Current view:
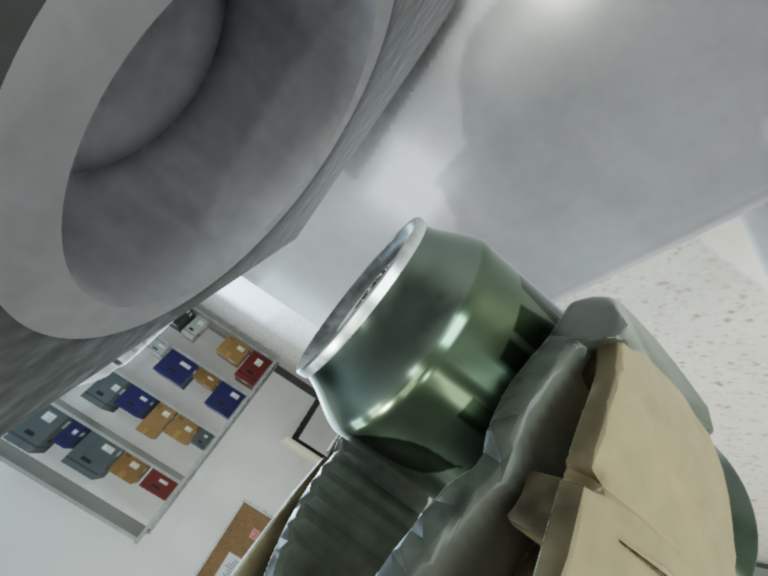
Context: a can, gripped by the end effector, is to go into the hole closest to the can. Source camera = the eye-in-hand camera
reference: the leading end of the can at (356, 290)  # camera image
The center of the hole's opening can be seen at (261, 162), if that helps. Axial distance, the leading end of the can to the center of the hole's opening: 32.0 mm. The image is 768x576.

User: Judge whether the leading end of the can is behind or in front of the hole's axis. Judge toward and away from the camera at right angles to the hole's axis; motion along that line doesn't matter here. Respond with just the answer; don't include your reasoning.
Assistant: behind
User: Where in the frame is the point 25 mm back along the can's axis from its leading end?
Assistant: (423, 343)
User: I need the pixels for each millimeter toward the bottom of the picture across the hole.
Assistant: 5.1
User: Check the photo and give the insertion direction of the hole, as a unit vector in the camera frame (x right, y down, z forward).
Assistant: [-0.77, -0.62, -0.16]
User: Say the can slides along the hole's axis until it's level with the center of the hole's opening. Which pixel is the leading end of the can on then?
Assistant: (260, 215)
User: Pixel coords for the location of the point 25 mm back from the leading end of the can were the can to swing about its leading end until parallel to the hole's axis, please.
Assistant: (422, 342)
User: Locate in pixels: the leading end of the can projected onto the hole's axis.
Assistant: (387, 265)
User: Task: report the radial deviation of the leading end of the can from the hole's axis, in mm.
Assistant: 23.9
